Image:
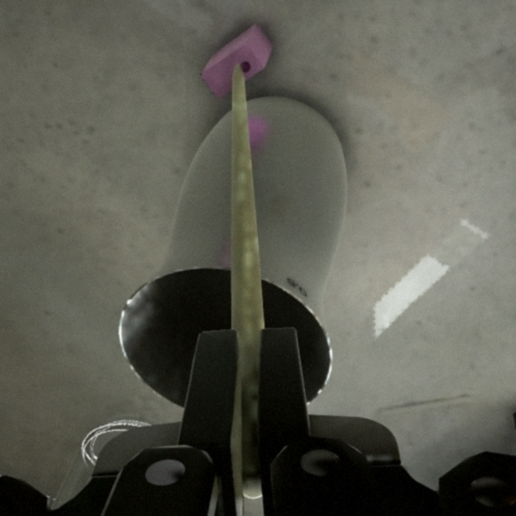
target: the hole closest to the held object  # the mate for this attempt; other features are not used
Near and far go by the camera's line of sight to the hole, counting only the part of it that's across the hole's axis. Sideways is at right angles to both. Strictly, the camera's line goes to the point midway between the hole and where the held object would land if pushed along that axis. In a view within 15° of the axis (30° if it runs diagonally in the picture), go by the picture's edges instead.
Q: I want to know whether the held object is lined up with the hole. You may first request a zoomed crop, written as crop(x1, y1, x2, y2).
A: crop(200, 10, 300, 110)
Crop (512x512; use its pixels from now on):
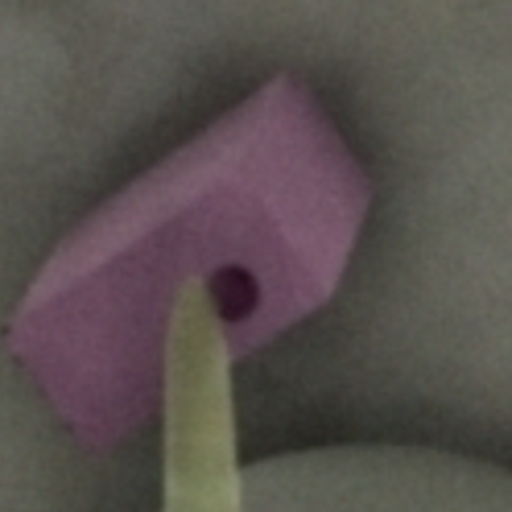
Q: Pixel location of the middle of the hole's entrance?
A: [231, 293]
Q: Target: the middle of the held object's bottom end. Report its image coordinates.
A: [193, 289]
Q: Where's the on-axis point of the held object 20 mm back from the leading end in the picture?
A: [196, 360]
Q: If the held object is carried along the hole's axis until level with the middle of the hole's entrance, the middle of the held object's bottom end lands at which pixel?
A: [205, 267]
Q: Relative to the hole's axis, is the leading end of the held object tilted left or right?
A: Left
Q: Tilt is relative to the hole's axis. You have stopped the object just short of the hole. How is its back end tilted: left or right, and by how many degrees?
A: Right, 9°
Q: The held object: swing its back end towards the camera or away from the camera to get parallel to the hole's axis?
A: Away
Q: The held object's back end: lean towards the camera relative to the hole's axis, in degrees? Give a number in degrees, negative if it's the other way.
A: 6
